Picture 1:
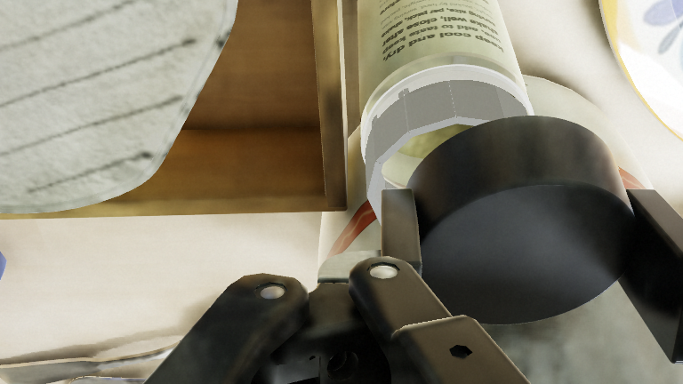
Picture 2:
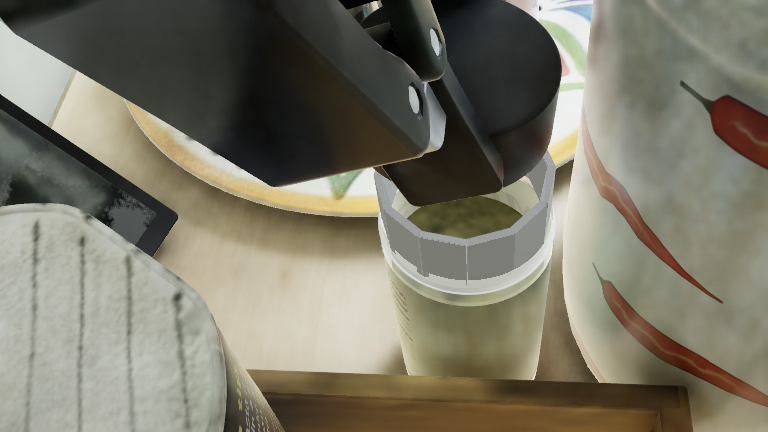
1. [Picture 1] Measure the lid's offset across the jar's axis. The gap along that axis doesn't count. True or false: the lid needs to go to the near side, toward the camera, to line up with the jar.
False
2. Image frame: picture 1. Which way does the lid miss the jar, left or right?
right
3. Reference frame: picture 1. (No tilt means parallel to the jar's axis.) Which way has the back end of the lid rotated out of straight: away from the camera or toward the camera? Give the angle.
Away from the camera, 4°
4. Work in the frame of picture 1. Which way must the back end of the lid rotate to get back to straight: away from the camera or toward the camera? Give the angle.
Toward the camera, 4°
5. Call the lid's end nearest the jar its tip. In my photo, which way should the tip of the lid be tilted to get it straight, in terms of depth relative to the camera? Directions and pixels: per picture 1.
Away from the camera
